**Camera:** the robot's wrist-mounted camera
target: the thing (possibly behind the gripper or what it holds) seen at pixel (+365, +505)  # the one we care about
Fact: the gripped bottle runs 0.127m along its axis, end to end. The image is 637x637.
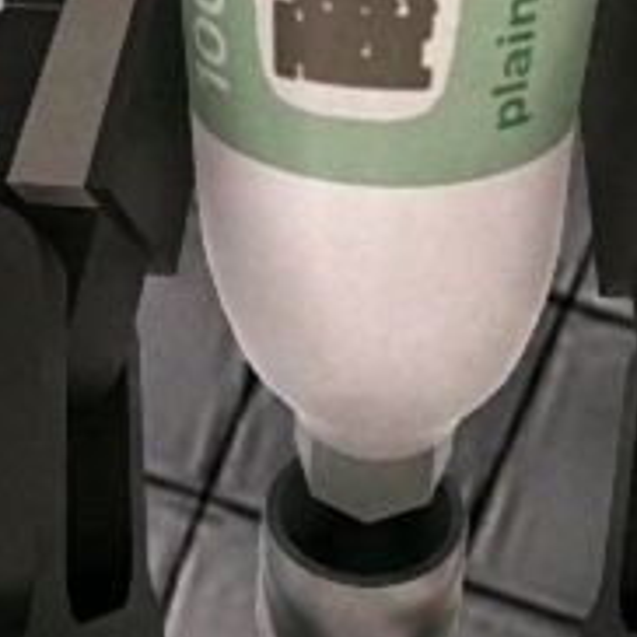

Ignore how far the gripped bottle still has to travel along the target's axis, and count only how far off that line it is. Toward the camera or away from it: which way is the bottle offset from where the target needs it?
Away

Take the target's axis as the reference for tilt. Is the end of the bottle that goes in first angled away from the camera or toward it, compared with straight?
away

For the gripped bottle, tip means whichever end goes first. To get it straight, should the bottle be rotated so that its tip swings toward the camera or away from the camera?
Toward the camera
